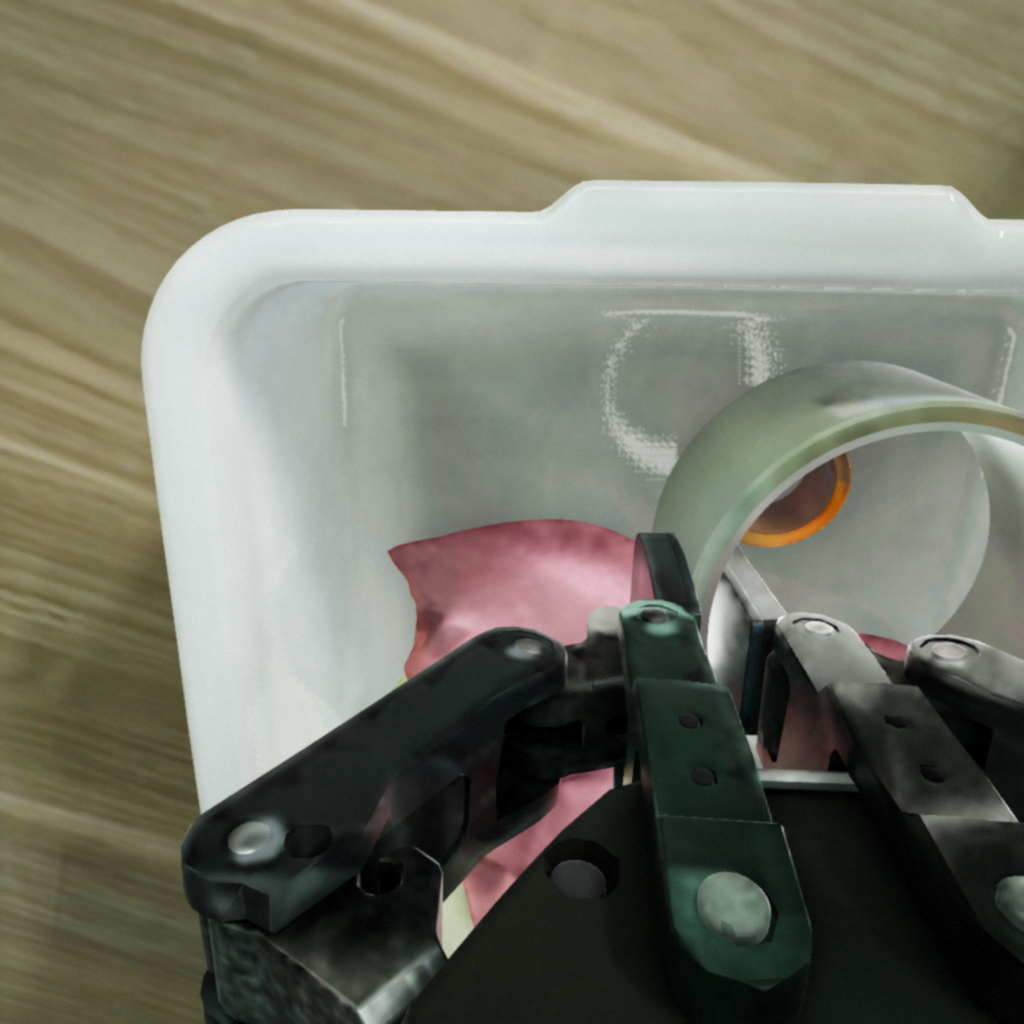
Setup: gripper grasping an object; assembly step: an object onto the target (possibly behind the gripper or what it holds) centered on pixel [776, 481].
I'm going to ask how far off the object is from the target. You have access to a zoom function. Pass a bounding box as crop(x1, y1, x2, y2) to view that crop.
crop(464, 320, 1024, 880)
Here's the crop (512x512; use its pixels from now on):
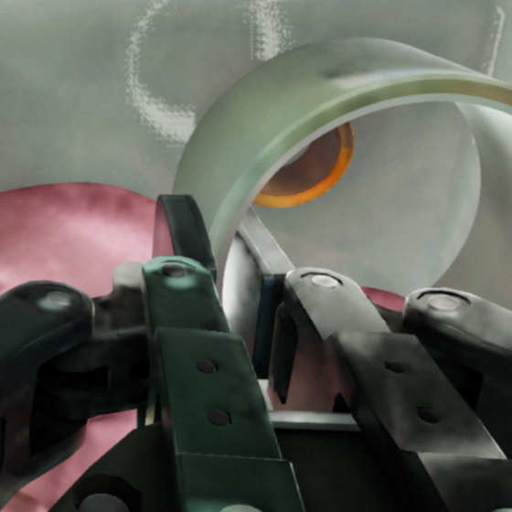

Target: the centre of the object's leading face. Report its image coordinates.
(332, 203)

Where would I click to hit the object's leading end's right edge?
(502, 205)

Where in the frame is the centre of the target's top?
(285, 148)

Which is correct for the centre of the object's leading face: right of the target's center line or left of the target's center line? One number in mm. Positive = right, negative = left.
-6.2

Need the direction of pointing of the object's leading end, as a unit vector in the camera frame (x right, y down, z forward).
[0.03, -0.33, 0.94]

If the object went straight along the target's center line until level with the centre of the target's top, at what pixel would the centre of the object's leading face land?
(268, 131)

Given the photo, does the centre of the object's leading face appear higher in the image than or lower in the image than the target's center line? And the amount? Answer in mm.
higher, 5.8 mm

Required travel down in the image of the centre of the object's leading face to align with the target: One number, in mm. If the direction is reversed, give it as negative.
+5.8

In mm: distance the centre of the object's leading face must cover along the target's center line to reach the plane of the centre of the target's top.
65.5 mm
